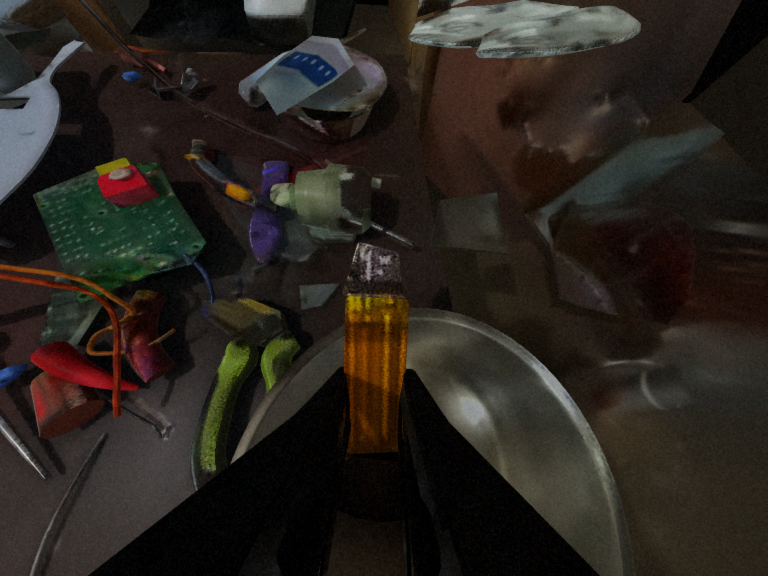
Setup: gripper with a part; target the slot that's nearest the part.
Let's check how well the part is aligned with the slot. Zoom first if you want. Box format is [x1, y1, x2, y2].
[210, 196, 590, 576]
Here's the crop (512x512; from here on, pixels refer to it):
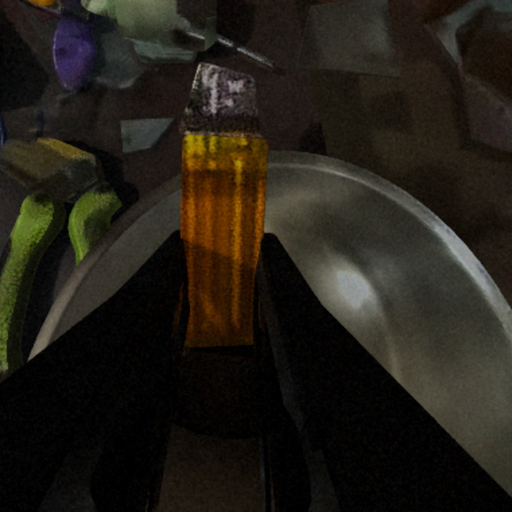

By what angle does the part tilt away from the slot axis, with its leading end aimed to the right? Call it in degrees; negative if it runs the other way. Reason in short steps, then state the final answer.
Leading end at (216, 334)
50 mm back along its center line: (228, 178)
If it were straight, that would be at (227, 176)
The difference has a component of 0.8 px to the right
At about 3.37 px/mm, that's 0.8 / 3.37 = 0.2 mm
Its rear end leans asin(0.2 / 50) = 0° that way
Final answer: 0

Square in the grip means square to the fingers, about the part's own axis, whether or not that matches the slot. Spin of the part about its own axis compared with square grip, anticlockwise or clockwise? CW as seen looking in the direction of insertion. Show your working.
Across its leading end, its midline runs from (180, 333) to (251, 335)
Square in the fingers, that would run from (180, 331) to (252, 337)
So it's rolled about 4° anticlockwise
Final answer: anticlockwise

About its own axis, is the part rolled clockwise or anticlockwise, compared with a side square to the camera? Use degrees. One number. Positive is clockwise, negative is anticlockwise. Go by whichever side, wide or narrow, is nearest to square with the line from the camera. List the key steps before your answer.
Across its leading end, its midline runs from (180, 333) to (251, 335)
Square to the camera, that would run from (180, 331) to (252, 337)
So it's rolled about 4° anticlockwise
Final answer: -4

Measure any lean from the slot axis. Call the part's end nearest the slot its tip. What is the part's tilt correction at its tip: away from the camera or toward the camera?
The tip needs 3° toward the camera.

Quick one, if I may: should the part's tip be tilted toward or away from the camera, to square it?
Toward

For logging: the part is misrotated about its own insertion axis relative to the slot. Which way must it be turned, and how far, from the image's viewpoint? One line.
clockwise 7 degrees

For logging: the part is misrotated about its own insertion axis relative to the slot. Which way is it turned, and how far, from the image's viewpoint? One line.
counterclockwise 7 degrees

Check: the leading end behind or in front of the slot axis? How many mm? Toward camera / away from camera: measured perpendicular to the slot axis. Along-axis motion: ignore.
4.5 mm in front

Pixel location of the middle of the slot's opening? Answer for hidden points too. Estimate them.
(228, 339)

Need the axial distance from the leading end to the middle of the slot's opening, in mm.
4.7

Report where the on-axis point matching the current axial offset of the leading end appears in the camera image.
(229, 325)

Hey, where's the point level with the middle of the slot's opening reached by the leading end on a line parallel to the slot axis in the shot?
(215, 348)

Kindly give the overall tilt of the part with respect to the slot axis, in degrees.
3
